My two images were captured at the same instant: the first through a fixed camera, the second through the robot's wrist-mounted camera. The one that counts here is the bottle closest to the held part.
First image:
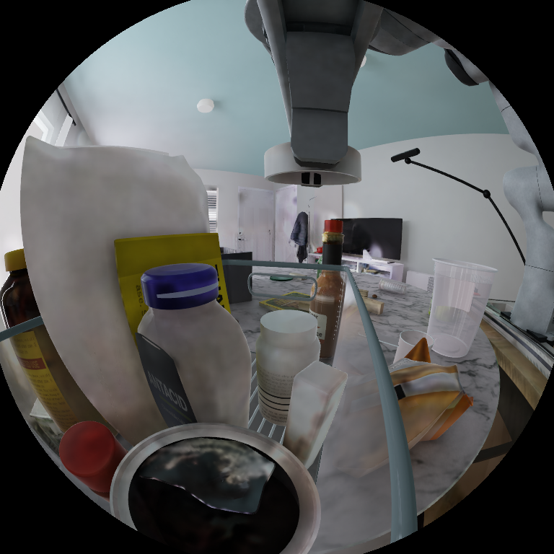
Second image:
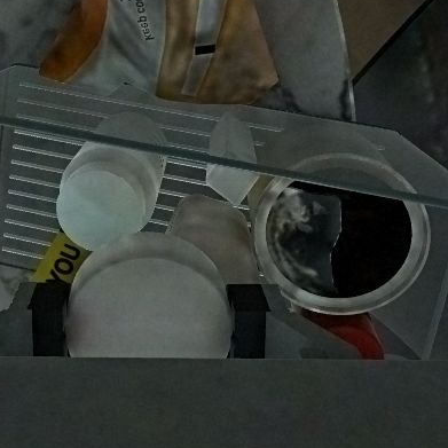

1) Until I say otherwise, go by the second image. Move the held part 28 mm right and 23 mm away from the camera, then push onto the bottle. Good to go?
No. That move goes the wrong way. Tilt the held part's rear end 7° left, pivoting on its leading end. Shift the held part 28 mm left and 23 mm away from the camera. Then guide it straight on.
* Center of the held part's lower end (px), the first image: x=313, y=179
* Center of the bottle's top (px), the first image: x=289, y=319
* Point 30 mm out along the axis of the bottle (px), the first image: x=290, y=278
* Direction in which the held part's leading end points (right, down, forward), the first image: [0.02, 0.94, 0.33]
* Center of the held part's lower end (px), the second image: x=148, y=303
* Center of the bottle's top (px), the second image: x=98, y=211
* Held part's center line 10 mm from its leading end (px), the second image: x=148, y=325
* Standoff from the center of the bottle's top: 87 mm
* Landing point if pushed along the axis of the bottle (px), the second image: x=172, y=190
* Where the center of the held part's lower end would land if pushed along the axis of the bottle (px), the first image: x=306, y=345
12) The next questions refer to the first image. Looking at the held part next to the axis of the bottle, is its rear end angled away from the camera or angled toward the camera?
Toward
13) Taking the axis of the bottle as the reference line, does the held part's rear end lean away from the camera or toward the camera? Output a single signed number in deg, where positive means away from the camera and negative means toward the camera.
-8
